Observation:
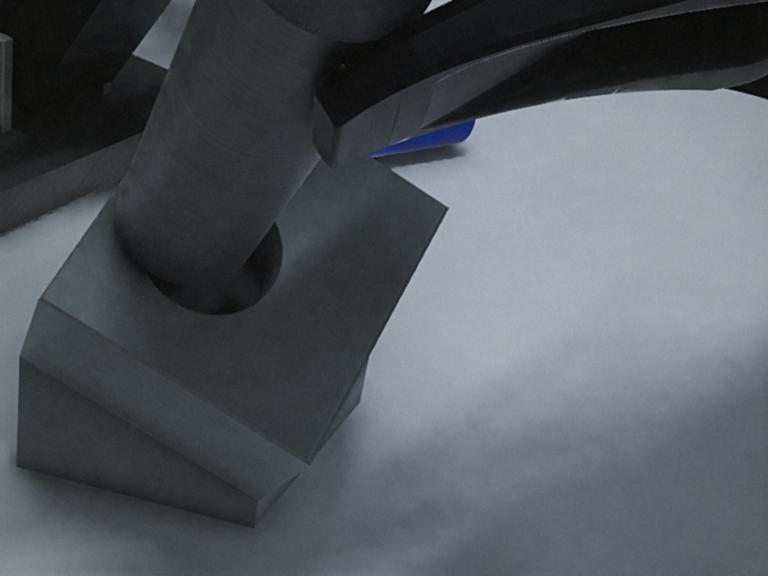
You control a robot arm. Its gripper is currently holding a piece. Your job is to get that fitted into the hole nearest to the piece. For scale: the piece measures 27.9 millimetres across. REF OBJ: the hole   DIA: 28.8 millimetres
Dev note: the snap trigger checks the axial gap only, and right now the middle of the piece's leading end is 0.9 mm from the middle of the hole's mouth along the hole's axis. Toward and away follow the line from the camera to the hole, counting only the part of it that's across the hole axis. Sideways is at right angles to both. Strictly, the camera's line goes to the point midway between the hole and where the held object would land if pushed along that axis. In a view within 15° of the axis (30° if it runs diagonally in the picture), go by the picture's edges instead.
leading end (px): (187, 220)
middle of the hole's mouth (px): (211, 245)
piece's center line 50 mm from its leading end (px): (247, 109)
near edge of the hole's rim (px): (176, 304)
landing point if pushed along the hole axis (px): (186, 222)
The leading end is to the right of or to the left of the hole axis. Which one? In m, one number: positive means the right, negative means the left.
-0.0066
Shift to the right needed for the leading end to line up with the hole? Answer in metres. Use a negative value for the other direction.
0.0066
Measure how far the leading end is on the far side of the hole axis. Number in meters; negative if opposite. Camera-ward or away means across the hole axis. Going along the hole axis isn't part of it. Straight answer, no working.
0.0014
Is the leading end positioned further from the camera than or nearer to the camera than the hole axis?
further
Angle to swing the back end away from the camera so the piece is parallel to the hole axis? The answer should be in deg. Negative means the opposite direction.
1
